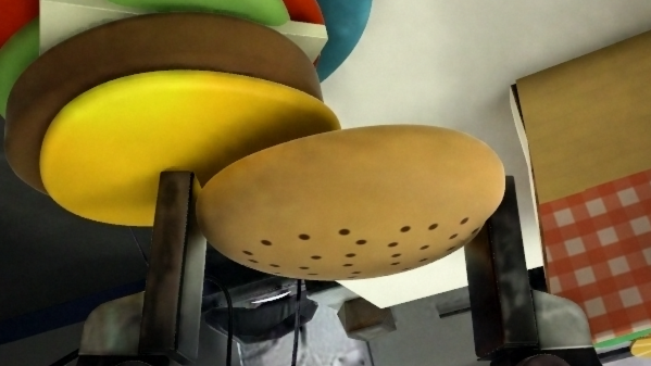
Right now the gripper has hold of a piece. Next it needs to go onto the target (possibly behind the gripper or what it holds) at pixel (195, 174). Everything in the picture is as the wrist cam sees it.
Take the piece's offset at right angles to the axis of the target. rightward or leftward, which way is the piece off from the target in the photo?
rightward
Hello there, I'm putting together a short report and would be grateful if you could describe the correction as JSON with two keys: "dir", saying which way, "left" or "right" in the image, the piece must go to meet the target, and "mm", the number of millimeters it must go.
{"dir": "left", "mm": 33}
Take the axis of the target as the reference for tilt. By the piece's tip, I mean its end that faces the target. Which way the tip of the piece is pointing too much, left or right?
It points too much to the right.
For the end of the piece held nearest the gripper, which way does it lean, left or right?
left
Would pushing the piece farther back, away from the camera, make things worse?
Yes
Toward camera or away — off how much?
4 mm away from the camera.
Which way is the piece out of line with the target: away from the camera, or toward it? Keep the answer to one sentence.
It is out of line away from the camera.
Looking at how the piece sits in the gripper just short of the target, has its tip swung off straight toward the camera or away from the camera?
Its tip has swung 1.6° toward the camera.
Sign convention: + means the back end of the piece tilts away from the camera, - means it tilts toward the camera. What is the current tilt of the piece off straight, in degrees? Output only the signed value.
+1.6
